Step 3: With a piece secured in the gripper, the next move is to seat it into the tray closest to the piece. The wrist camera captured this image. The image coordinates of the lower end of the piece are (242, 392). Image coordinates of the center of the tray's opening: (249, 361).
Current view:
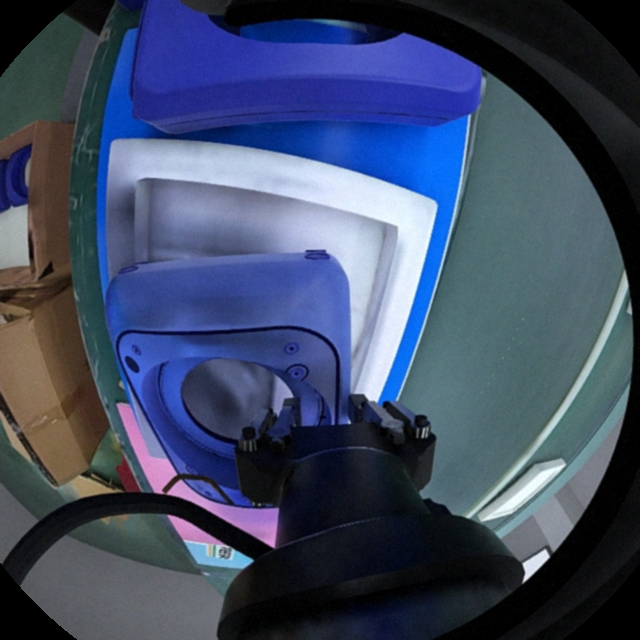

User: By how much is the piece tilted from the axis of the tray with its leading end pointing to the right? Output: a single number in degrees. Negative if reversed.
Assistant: +3
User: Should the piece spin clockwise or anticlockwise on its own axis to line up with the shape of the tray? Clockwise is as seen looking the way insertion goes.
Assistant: clockwise
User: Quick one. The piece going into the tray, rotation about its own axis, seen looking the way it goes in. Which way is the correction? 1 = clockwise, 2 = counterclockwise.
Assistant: 1
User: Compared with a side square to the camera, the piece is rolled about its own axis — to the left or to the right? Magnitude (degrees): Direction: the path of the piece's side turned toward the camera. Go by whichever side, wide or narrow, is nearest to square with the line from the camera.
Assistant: 20° left
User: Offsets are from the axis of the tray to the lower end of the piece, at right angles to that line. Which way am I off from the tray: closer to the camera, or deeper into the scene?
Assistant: Deeper into the scene.
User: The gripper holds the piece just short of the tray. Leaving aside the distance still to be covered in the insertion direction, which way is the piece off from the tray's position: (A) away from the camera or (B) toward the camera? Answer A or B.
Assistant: A
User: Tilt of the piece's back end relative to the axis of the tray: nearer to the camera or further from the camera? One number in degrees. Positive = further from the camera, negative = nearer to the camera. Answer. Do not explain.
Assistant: 0
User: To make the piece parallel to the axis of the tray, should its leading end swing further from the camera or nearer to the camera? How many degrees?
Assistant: 0°
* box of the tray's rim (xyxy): [133, 177, 397, 453]
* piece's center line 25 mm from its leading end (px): (237, 412)
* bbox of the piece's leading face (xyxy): [115, 246, 351, 466]
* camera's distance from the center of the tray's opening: 24.2 cm
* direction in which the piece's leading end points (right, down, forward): [-0.07, -0.43, 0.90]
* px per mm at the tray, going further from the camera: 0.9
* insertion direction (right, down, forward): [-0.13, -0.44, 0.89]
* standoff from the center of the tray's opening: 18.0 mm
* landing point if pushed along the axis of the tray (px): (244, 379)
